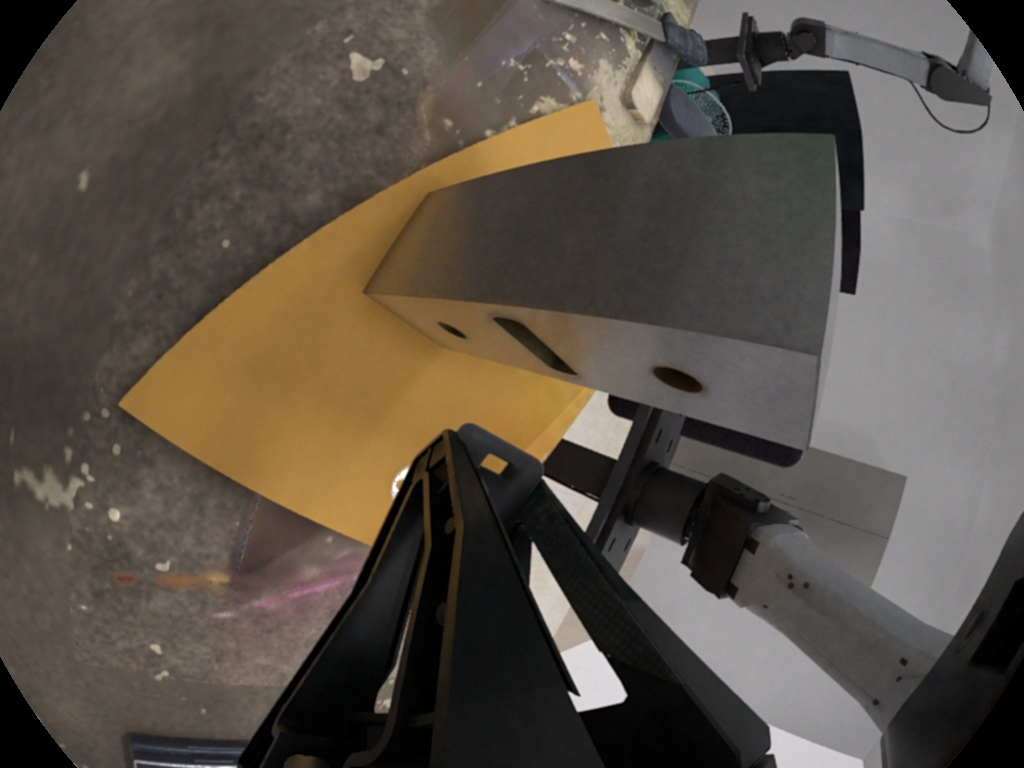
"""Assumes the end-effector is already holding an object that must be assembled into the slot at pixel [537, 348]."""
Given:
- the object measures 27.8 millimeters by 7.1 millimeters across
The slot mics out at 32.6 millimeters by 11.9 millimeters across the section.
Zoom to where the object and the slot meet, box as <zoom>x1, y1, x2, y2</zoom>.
<zoom>440, 220, 740, 520</zoom>
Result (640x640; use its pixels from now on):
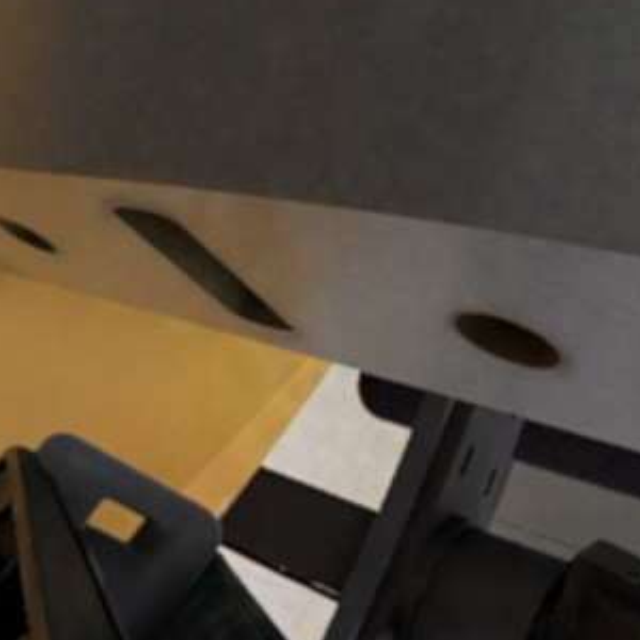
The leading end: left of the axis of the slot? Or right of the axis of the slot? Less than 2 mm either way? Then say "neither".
right
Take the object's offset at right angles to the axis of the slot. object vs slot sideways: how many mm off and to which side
4.5 mm, right
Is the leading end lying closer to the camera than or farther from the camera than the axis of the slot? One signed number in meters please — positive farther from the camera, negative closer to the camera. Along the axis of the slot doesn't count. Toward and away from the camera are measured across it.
-0.0178
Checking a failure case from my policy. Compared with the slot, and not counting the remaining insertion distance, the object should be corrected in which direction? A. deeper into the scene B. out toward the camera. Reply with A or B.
A
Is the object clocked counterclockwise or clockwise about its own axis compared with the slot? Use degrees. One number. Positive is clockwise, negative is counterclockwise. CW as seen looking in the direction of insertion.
-14
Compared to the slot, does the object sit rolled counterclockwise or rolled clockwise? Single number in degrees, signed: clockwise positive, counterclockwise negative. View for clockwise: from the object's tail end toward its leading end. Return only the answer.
-14
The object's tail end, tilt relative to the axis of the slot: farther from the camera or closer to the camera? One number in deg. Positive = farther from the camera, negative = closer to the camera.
+14
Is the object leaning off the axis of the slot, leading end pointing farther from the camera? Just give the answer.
no
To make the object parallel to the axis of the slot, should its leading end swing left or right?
left
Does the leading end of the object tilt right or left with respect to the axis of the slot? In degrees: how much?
right, 10°
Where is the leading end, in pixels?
(149, 477)
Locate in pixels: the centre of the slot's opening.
(208, 273)
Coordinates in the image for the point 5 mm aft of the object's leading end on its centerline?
(122, 513)
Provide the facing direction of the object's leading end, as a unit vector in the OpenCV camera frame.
[0.59, -0.80, -0.09]
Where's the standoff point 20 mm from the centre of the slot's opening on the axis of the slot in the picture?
(140, 409)
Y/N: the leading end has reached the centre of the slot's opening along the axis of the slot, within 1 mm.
no
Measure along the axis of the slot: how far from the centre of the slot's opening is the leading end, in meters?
0.0275 m
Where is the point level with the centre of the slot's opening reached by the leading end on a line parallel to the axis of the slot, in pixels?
(260, 252)
